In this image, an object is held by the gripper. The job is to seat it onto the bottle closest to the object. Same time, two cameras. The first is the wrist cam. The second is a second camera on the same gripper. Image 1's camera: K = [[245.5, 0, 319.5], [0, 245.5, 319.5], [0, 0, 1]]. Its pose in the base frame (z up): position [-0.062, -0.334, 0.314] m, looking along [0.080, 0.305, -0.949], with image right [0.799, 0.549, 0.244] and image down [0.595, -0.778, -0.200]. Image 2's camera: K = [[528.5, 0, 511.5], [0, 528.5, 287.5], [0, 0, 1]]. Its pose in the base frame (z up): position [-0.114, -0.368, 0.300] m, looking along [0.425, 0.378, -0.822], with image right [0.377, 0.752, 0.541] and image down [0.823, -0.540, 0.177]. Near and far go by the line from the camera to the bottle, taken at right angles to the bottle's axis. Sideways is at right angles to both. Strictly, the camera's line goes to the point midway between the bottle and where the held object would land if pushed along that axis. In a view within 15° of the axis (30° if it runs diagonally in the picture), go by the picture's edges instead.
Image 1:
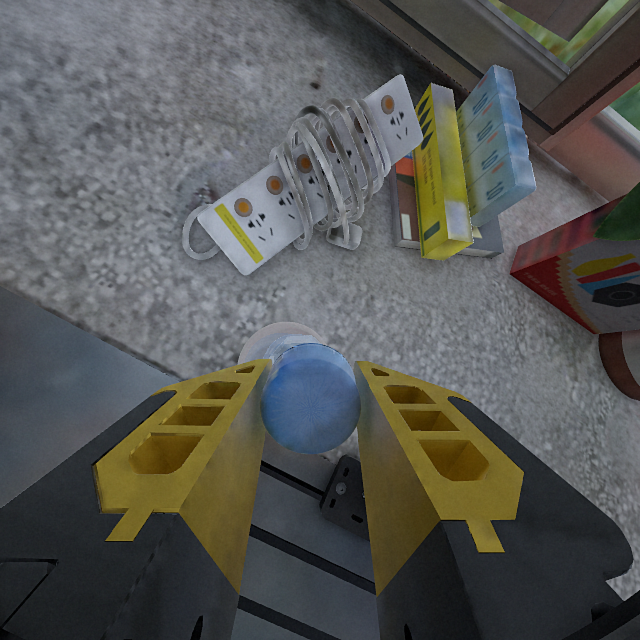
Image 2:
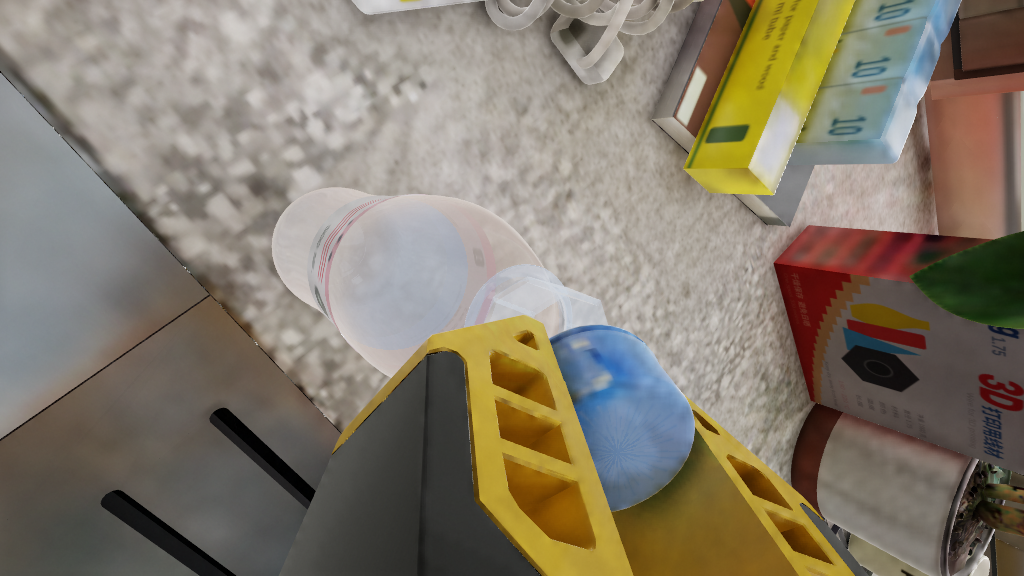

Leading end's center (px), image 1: x=311, y=384
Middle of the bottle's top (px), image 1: x=302, y=366
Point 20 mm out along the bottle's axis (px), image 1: x=313, y=364
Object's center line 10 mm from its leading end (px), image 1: x=311, y=396
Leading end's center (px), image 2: x=583, y=390
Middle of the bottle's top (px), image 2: x=566, y=348
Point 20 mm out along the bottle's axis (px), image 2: x=633, y=376
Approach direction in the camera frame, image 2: [-0.54, -0.18, 0.82]
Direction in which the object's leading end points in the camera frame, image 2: [-0.19, -0.41, 0.89]
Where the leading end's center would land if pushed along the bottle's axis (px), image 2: x=561, y=379
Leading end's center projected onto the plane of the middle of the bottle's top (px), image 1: x=307, y=383
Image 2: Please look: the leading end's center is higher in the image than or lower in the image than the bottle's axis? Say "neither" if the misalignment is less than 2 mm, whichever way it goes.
Lower
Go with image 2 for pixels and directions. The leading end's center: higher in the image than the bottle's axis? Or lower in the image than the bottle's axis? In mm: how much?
6.7 mm lower
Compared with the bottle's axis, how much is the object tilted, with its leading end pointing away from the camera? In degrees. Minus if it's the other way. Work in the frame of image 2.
12
